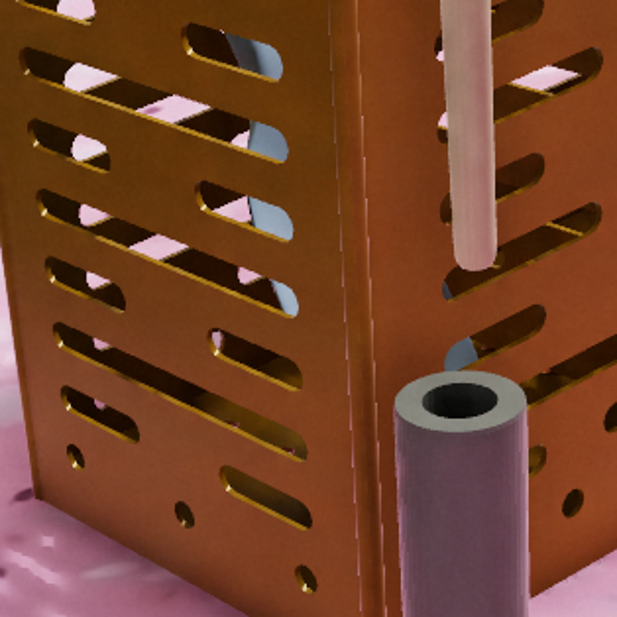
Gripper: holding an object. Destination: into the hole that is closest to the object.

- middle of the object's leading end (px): (475,264)
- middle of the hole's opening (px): (459,400)
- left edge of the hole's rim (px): (421,401)
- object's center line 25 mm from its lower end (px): (467,55)
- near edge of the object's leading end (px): (476,274)
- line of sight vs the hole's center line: 62°
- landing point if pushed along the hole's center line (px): (479,414)
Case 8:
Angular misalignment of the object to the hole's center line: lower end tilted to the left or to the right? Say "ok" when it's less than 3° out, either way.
ok
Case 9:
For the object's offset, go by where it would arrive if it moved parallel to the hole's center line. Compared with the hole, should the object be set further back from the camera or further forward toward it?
Further back
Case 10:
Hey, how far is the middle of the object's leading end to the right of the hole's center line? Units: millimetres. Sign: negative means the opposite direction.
2
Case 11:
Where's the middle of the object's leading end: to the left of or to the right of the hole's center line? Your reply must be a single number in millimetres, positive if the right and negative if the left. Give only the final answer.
2
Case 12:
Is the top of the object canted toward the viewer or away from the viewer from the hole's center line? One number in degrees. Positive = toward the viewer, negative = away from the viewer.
4
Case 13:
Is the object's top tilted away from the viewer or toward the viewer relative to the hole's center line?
toward
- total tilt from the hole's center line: 4°
